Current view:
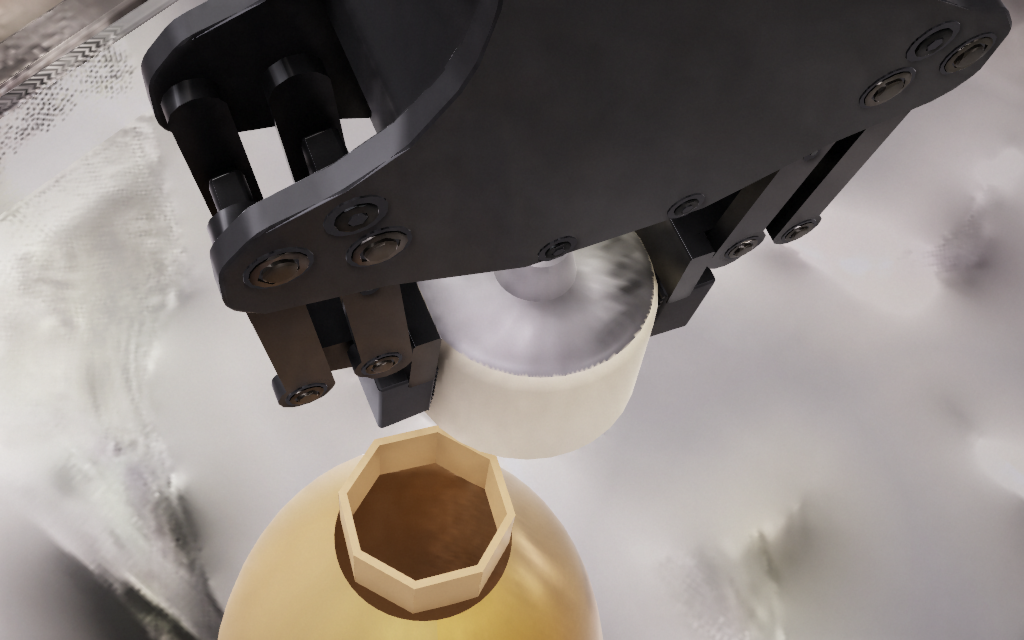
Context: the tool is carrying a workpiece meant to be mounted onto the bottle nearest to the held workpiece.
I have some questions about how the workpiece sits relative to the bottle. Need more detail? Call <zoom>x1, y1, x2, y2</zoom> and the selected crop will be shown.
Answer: <zoom>220, 0, 840, 620</zoom>
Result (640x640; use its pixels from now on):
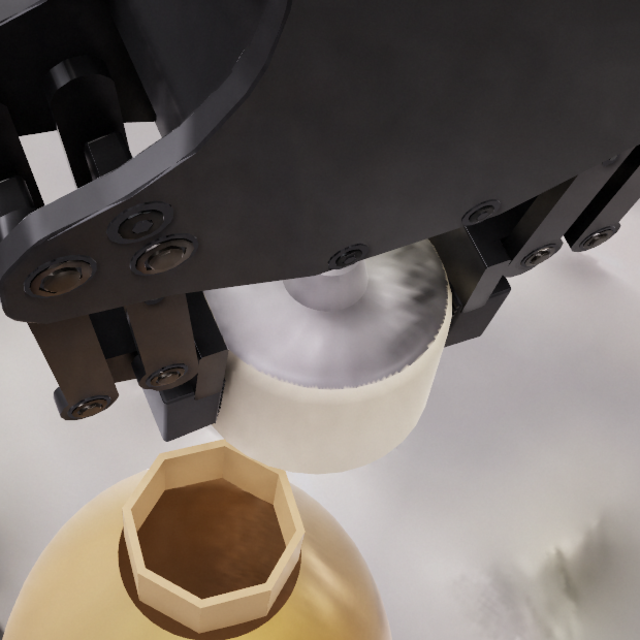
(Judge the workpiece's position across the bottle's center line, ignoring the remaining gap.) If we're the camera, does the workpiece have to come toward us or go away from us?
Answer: toward us
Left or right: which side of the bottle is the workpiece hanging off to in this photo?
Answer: right
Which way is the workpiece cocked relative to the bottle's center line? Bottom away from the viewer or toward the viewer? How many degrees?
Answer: 1° toward
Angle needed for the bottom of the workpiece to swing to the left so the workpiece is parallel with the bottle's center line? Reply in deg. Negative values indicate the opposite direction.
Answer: 1
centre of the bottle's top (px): [213, 519]
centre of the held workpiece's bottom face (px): [310, 371]
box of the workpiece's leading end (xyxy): [192, 276, 428, 477]
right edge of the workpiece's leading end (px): [428, 386]
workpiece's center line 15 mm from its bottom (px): [319, 316]
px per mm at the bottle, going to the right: 5.8
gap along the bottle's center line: 32 mm
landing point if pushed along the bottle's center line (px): [292, 463]
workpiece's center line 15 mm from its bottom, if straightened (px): [320, 318]
